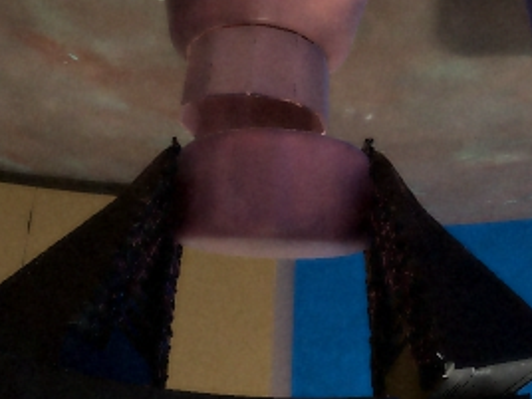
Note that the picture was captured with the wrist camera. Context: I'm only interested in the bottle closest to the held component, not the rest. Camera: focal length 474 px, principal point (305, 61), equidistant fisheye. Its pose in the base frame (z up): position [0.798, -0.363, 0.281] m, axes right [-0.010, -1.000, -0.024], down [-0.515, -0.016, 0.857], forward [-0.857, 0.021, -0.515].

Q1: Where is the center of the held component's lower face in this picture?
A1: (274, 159)
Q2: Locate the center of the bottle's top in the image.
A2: (252, 127)
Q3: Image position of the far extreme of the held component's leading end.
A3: (271, 182)
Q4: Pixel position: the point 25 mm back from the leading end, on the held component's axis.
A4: (271, 247)
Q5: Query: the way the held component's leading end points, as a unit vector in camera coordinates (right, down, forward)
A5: [0.01, -0.87, 0.49]
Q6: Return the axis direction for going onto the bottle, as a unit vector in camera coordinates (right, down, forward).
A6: [0.02, -0.86, 0.51]
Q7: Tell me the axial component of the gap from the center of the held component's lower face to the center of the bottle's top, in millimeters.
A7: 13.8 mm
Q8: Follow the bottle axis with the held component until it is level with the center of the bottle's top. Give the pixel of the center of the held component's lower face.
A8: (277, 114)
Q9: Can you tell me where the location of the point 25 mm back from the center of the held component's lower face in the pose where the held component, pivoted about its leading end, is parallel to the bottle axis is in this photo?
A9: (270, 247)
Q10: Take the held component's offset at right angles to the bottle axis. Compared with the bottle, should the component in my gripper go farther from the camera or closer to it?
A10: It should go farther from the camera.
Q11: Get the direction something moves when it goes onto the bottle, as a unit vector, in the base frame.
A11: [0.00, 0.00, -1.00]
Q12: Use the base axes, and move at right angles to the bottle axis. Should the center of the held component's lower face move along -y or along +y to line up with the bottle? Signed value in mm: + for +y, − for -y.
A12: 8.4
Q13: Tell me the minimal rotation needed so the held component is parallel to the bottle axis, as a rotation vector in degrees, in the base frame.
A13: [-1, 2, 0]
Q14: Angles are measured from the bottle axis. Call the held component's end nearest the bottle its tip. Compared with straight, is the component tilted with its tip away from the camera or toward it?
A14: It's tilted with its tip toward the camera.
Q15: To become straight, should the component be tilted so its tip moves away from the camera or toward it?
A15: It should be tilted so its tip moves away from the camera.
